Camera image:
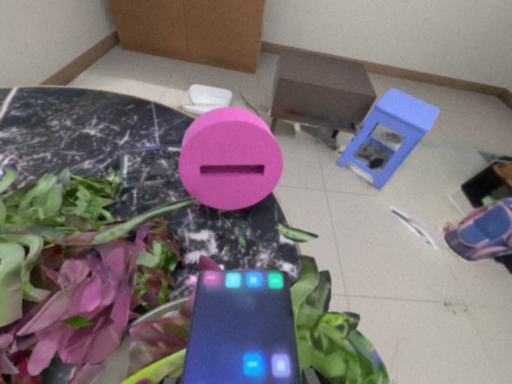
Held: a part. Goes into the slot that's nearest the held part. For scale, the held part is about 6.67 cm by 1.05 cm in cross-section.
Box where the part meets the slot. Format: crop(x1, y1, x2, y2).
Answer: crop(40, 74, 350, 384)
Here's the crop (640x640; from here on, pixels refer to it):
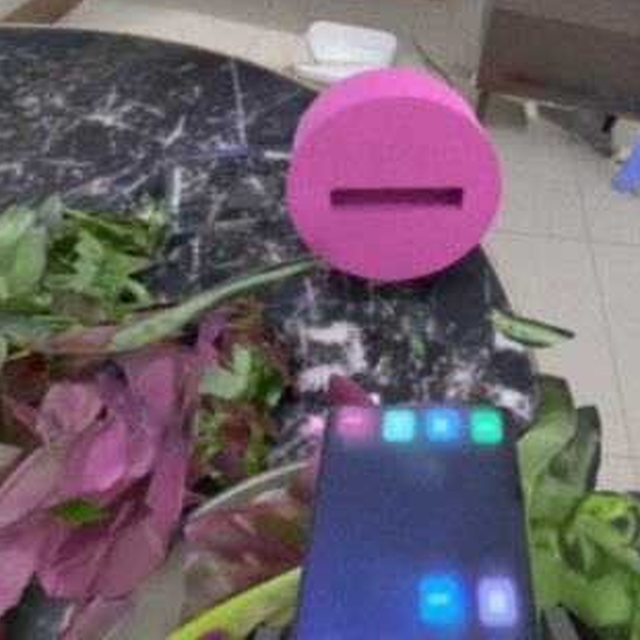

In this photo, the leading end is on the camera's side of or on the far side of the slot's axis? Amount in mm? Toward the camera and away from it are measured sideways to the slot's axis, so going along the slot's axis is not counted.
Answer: 16 mm to the far side

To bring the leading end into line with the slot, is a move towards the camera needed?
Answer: yes

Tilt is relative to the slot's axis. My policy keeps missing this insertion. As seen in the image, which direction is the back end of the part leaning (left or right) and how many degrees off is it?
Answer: Left, 10 degrees

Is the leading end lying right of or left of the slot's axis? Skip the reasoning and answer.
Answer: left

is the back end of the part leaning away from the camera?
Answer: yes

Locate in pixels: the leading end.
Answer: [421, 409]

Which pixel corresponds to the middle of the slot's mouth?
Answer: [398, 200]

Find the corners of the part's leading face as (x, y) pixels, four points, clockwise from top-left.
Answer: [330, 402], [510, 404], [506, 416], [333, 414]

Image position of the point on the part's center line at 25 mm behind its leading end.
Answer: [419, 482]

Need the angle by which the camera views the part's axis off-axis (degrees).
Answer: 66

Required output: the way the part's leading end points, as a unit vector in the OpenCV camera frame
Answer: [-0.02, -0.72, 0.69]

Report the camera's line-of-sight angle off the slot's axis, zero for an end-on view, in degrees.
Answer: 32

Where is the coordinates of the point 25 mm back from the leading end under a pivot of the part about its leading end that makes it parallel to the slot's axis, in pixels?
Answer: [431, 476]

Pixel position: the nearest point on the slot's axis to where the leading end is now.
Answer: [431, 379]

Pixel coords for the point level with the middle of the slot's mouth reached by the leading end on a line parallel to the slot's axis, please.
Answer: [393, 226]
